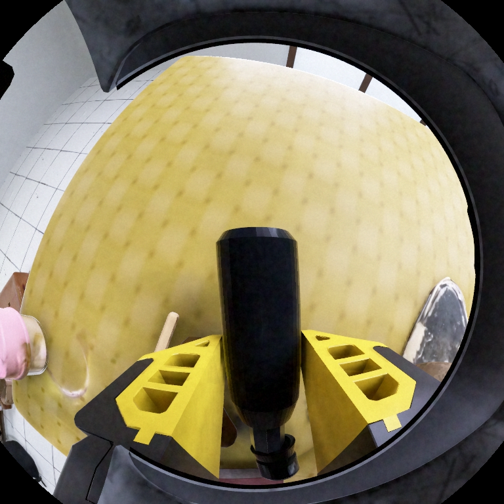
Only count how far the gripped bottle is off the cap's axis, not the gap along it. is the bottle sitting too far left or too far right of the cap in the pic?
too far left

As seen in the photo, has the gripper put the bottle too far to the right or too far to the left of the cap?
It has put it too far to the left.

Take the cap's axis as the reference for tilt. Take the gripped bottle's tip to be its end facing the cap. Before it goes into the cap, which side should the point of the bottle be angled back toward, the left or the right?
It should be angled back toward the right.

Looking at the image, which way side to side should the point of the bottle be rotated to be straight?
Right

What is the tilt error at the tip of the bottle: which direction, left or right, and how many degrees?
Left, 7.4°

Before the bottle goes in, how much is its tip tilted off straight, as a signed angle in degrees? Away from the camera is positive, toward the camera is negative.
+14.3°

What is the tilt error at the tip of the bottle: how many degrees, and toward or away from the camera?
14.3° away from the camera

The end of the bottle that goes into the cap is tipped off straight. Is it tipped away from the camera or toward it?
away
